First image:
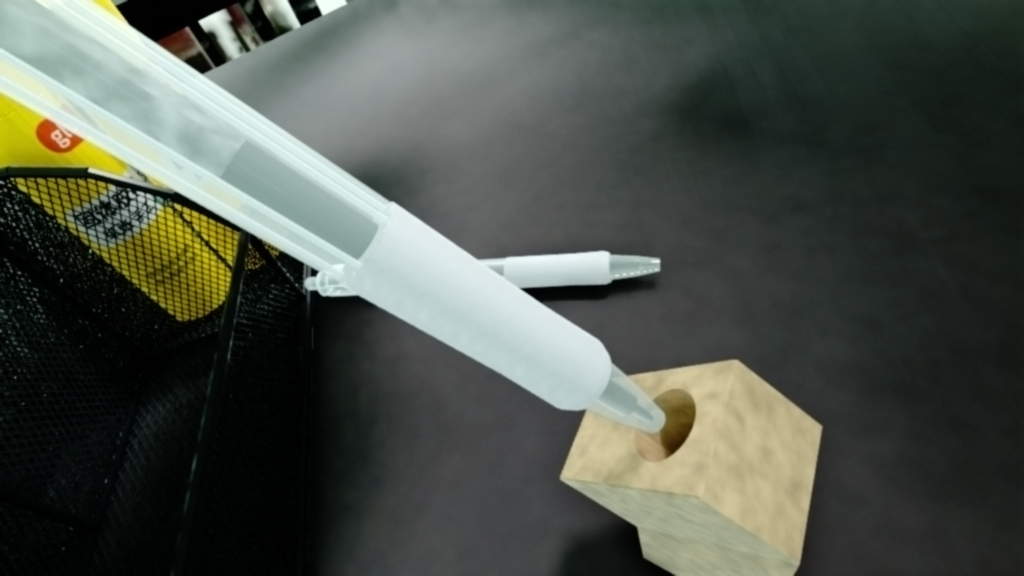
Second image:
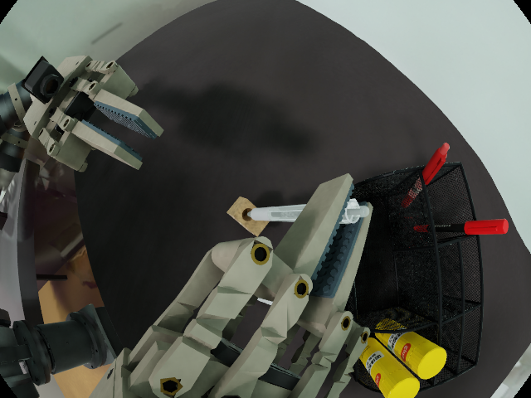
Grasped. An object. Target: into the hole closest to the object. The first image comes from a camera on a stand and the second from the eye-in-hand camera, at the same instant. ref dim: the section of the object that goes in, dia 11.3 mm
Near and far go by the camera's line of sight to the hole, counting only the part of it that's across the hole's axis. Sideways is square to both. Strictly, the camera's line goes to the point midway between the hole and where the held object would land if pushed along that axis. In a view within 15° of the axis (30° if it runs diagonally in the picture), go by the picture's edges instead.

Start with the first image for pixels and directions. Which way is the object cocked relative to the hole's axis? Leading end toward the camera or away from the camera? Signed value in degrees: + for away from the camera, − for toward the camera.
11
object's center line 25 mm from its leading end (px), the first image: (546, 354)
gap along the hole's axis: 2 mm
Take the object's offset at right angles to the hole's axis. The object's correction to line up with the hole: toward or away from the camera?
Away
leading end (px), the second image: (249, 214)
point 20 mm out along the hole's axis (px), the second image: (256, 218)
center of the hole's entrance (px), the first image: (663, 424)
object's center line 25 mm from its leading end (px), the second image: (258, 214)
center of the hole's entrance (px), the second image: (248, 214)
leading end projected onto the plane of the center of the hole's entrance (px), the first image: (664, 427)
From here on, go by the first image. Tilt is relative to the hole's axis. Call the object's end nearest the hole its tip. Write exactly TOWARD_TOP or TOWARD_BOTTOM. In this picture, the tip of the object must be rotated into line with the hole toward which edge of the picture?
TOWARD_BOTTOM
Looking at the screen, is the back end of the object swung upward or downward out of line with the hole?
downward
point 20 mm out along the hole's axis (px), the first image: (573, 361)
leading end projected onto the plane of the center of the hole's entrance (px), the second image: (248, 213)
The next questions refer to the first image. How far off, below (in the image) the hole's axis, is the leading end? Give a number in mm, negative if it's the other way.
0
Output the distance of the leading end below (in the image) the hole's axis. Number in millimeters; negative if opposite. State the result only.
0
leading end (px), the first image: (654, 421)
